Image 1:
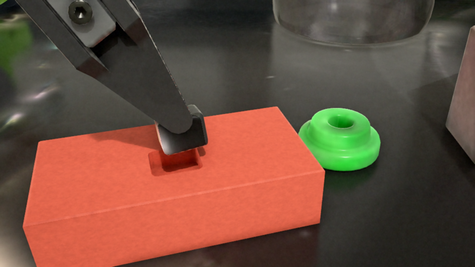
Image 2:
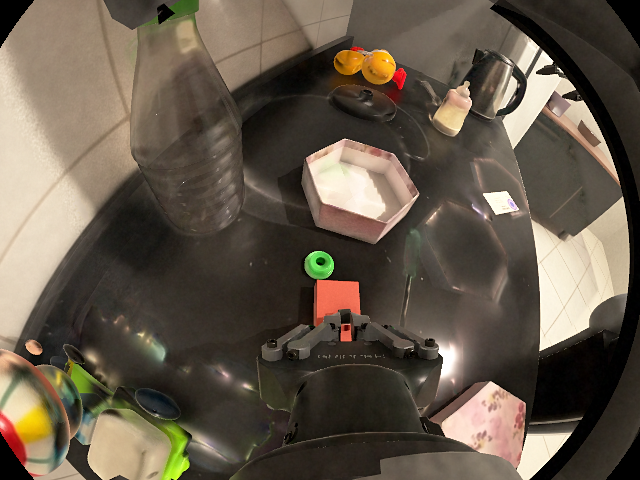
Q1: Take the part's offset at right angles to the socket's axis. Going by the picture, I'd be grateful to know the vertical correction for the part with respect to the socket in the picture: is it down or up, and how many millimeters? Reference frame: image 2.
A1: Down, 3.4 mm
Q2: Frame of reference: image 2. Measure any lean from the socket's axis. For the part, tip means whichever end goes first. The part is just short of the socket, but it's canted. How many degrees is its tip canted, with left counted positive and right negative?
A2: -11.4°
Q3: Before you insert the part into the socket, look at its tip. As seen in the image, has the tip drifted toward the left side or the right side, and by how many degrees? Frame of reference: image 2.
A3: The right side, 11.4 degrees
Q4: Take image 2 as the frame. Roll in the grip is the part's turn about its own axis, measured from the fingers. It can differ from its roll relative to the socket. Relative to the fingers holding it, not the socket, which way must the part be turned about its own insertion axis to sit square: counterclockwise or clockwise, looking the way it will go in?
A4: Clockwise
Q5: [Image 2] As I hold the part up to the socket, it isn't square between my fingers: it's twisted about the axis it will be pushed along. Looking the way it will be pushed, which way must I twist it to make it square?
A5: Clockwise
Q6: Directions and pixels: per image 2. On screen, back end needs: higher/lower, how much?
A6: Higher, 5.2°
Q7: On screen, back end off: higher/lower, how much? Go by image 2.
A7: Lower, 5.2°
